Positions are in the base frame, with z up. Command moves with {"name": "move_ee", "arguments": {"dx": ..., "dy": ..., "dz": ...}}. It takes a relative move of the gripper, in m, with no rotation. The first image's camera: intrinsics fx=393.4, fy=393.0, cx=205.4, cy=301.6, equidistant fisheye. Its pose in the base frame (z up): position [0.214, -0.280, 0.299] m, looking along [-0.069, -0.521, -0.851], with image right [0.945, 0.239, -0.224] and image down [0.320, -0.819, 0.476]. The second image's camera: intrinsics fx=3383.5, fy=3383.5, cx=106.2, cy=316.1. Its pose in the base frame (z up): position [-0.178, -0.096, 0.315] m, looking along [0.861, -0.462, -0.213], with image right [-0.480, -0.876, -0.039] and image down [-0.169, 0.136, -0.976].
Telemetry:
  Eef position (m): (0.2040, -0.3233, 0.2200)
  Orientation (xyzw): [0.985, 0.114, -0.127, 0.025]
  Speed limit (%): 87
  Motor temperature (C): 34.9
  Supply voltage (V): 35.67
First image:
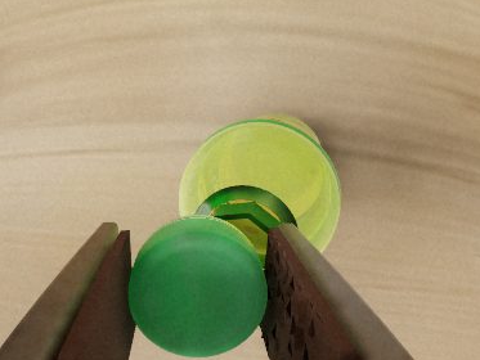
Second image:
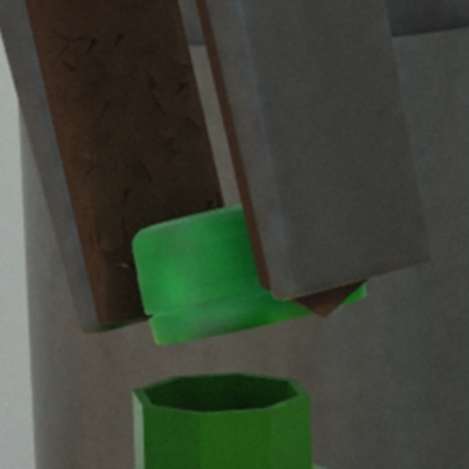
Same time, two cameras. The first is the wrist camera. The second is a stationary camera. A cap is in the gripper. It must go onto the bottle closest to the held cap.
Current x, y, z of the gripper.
(0.2040, -0.3233, 0.2200)
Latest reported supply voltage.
35.67 V
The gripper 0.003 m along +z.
{"name": "move_ee", "arguments": {"dx": 0.0000, "dy": 0.0000, "dz": 0.0030}}
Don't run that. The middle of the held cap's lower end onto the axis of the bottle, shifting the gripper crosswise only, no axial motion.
{"name": "move_ee", "arguments": {"dx": 0.0074, "dy": 0.0024, "dz": 0.0000}}
